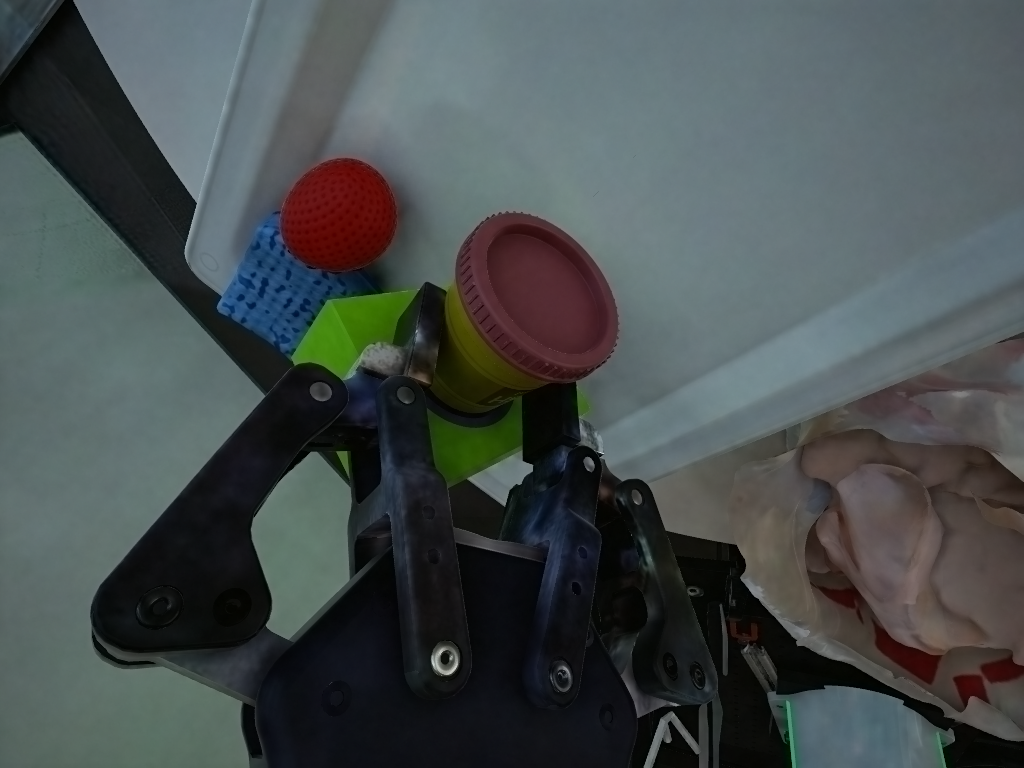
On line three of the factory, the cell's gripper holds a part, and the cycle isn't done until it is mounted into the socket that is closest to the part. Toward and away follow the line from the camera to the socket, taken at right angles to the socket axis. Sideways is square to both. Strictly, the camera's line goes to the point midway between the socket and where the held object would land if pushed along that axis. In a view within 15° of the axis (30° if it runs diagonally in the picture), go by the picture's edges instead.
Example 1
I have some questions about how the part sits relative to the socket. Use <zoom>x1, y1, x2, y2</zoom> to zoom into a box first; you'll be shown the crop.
<zoom>330, 240, 600, 510</zoom>
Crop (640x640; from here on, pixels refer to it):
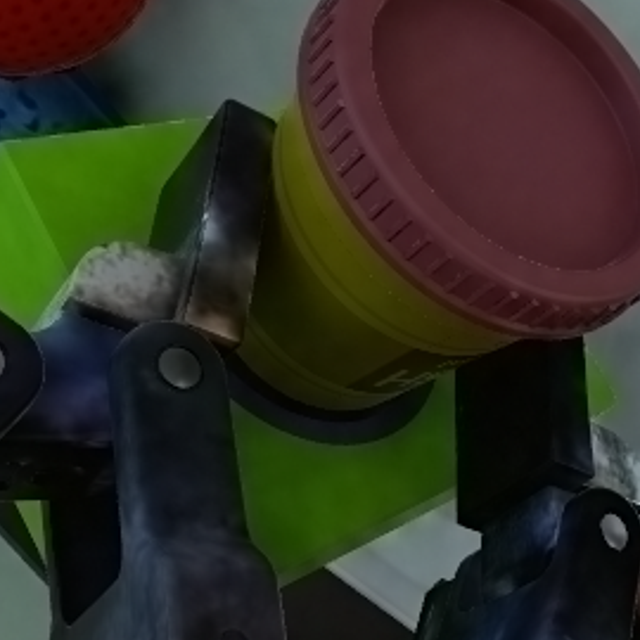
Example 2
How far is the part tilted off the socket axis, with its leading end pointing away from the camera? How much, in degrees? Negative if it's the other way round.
6
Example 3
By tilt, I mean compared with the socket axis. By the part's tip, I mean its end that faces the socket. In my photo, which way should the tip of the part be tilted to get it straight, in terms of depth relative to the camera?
Toward the camera
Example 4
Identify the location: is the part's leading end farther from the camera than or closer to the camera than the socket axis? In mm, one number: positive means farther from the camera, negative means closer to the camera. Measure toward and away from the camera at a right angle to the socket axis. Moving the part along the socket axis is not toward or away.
-2
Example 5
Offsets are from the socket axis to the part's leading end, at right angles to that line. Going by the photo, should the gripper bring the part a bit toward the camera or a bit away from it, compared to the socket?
A bit away from the camera, 2 mm.
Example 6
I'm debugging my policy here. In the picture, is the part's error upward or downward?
Downward
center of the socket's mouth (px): (307, 292)
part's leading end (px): (320, 296)
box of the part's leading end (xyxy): [204, 188, 424, 411]
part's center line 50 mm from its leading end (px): (521, 113)
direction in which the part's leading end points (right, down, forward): [-0.54, 0.40, 0.74]
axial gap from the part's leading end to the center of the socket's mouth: 3 mm
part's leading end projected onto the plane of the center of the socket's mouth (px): (310, 306)
